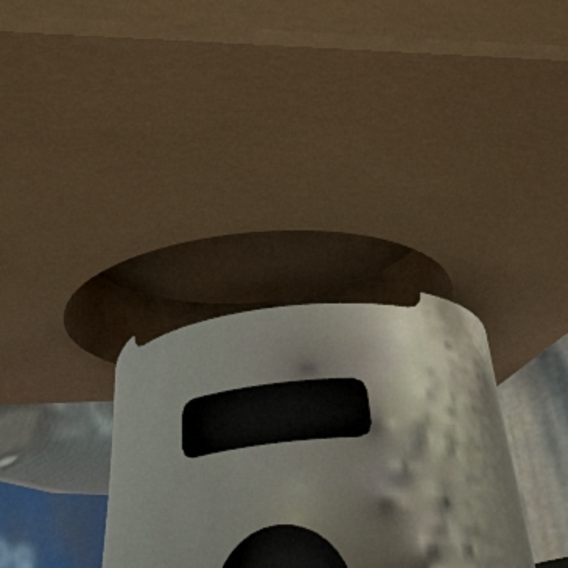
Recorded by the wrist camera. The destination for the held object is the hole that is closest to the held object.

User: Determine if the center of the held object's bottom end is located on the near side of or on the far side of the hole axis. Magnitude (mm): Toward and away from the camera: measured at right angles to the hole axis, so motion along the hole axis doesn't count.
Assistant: far side, 7 mm
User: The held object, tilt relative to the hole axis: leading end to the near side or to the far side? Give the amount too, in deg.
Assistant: 0°
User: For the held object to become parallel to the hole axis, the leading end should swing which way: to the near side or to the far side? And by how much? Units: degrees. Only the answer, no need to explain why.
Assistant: 0°
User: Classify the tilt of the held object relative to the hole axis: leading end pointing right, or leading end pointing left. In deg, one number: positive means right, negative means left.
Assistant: +1
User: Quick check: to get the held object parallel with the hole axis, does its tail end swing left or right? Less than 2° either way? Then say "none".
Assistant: none
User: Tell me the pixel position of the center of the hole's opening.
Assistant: (262, 317)
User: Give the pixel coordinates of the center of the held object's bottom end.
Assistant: (302, 357)
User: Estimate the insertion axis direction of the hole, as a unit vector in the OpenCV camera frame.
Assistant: [-0.09, -0.84, 0.54]
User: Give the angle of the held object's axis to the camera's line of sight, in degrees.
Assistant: 72°
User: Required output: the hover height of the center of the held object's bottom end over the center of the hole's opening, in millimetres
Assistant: 4 mm
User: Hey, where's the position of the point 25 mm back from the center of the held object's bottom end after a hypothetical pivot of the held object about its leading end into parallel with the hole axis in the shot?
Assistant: (319, 537)
